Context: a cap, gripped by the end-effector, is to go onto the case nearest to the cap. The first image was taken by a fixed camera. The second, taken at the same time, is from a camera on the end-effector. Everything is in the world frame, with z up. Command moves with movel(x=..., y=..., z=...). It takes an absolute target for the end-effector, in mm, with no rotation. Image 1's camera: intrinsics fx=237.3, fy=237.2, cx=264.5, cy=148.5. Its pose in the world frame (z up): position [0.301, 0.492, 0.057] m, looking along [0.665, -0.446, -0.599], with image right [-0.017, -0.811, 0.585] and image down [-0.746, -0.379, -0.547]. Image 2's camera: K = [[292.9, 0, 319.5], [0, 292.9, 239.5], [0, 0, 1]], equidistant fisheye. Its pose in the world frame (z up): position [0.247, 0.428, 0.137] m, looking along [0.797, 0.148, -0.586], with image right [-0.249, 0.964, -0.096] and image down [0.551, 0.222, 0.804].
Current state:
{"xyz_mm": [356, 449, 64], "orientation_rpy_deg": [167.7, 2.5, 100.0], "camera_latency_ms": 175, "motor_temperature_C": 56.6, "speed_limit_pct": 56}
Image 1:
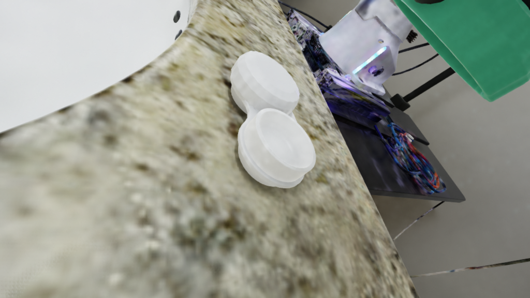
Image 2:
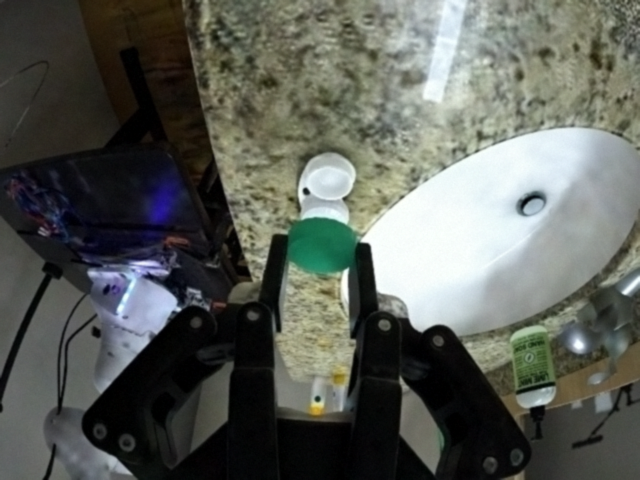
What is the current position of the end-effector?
[356, 449, 64]
